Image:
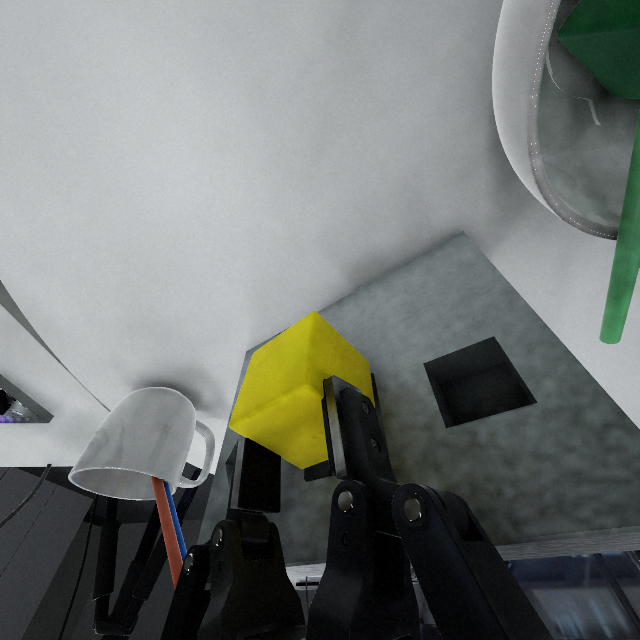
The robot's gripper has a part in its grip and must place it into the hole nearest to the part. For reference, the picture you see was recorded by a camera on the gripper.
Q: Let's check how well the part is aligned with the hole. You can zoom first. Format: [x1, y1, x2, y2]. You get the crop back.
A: [240, 330, 430, 520]
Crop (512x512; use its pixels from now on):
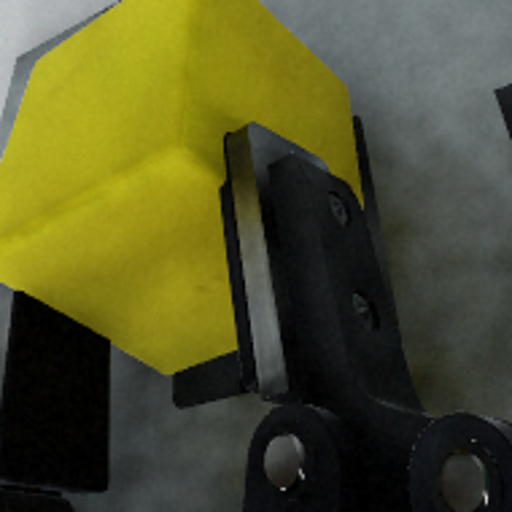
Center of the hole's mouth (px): (271, 253)
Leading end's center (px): (264, 224)
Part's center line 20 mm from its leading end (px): (199, 176)
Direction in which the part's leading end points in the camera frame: [0.66, 0.62, 0.43]
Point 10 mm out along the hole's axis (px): (244, 235)
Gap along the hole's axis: 7 mm
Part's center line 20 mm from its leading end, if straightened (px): (206, 182)
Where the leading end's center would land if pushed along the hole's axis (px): (281, 237)
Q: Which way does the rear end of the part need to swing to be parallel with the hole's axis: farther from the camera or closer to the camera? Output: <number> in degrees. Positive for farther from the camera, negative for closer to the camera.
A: -8
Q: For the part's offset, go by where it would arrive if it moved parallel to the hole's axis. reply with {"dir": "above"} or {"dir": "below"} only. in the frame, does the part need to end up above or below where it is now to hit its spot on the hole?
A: {"dir": "below"}
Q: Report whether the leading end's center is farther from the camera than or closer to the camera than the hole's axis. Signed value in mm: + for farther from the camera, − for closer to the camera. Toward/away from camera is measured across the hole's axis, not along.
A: 0
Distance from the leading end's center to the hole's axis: 4 mm
